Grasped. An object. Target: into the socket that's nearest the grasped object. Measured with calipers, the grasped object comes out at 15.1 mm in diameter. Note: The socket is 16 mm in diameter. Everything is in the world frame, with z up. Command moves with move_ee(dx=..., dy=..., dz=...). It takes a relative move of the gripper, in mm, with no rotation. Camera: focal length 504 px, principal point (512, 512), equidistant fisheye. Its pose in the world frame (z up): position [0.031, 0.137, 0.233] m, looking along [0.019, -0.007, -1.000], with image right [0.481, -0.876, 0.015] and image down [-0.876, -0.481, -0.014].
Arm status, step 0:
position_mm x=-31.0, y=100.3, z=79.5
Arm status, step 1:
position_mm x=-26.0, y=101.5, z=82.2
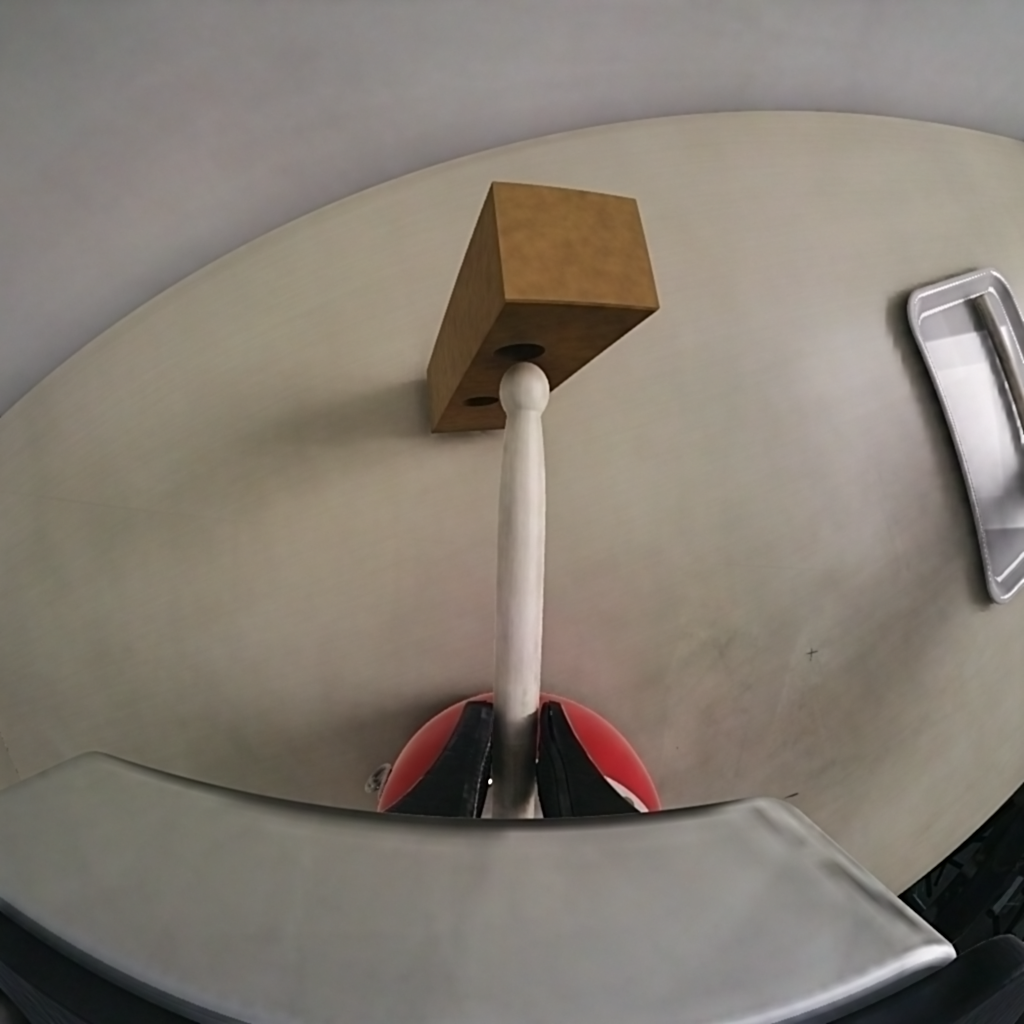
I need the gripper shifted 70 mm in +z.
move_ee(dx=0.0, dy=0.0, dz=70.0)
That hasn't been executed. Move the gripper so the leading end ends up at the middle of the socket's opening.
move_ee(dx=0.5, dy=2.6, dz=5.0)
